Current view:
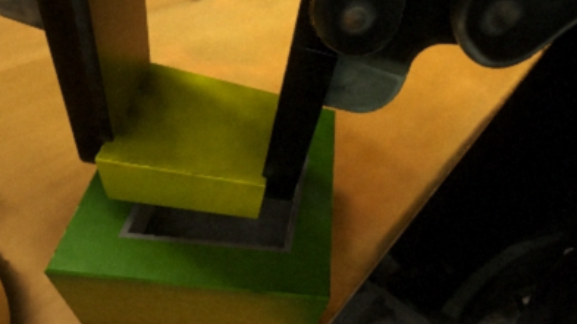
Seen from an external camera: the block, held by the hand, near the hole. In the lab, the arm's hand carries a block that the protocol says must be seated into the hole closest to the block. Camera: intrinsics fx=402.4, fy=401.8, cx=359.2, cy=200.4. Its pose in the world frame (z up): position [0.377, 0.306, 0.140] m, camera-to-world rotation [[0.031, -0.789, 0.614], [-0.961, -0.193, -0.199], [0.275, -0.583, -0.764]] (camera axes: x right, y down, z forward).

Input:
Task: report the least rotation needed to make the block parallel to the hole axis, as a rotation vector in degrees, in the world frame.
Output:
[-3, 5, 0]
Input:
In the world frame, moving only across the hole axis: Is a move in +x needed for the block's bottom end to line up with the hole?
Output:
No
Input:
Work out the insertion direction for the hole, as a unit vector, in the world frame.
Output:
[0.00, 0.00, -1.00]
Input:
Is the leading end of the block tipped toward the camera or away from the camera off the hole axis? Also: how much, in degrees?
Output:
Away, 5 deg
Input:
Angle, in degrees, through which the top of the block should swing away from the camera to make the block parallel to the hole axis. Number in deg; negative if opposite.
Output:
+5
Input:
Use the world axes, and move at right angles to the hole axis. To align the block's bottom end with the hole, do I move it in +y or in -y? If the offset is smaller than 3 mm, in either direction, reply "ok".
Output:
-y
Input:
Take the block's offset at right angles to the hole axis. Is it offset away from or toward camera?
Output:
Away
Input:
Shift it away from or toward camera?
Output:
Toward
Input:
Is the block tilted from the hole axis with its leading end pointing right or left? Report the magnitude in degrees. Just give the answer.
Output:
Left, 2 deg
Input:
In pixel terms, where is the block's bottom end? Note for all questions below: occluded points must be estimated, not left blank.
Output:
(204, 164)
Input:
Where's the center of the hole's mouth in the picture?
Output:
(227, 190)
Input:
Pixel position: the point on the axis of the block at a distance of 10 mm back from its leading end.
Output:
(205, 136)
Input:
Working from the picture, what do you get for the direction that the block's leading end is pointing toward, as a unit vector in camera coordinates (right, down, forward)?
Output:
[-0.32, 0.51, 0.80]
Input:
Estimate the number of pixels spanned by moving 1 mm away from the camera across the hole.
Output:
3.4
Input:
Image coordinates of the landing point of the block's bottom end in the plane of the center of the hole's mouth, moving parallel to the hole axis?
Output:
(204, 176)
